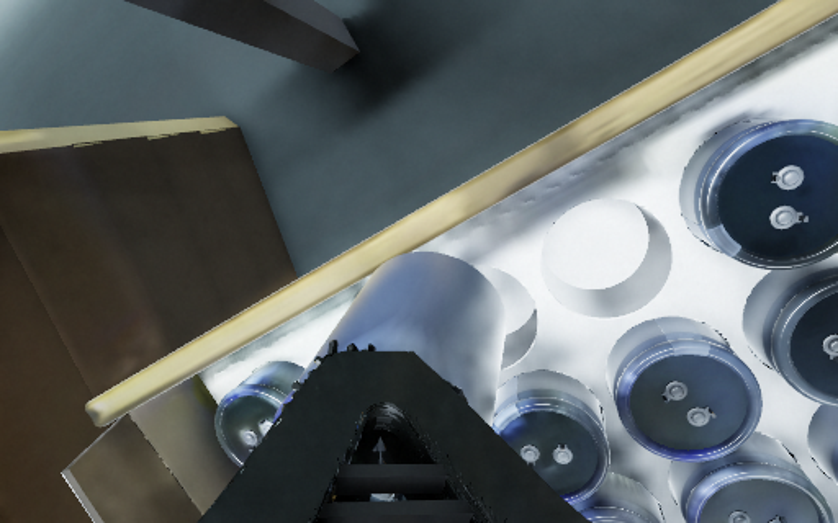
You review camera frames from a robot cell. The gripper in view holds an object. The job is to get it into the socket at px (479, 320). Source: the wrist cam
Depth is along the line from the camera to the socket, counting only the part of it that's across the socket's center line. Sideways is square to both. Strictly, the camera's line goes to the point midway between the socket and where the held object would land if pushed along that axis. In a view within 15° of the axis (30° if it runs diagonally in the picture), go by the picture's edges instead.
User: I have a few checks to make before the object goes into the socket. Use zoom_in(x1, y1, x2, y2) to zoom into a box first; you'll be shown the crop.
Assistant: zoom_in(200, 90, 610, 500)
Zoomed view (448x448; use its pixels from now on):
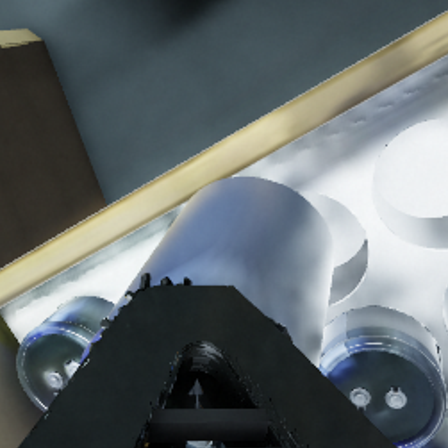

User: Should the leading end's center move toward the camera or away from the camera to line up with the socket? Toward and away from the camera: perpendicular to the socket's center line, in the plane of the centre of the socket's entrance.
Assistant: Away

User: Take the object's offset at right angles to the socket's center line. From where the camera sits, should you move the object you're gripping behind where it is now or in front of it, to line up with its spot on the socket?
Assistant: Behind

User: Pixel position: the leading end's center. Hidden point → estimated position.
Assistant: (254,246)

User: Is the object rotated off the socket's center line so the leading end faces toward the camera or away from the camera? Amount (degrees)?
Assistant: Toward, 12°

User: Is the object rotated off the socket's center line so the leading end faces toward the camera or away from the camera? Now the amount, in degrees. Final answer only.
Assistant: Toward, 12°

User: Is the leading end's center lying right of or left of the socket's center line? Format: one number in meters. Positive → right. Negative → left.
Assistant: -0.0133

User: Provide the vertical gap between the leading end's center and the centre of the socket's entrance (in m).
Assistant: 0.0424 m

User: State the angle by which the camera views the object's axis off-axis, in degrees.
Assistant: 35°

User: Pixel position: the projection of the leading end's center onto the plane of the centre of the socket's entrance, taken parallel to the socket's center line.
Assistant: (281,201)

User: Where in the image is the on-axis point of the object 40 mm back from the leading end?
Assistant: (204,371)

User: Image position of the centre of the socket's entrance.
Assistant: (305,251)

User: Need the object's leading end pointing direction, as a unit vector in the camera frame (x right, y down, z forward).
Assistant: [0.24, -0.44, 0.86]

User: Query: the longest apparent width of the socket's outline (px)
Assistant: 124 px

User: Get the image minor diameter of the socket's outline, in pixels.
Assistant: 114 px

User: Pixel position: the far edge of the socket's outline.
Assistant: (281,302)
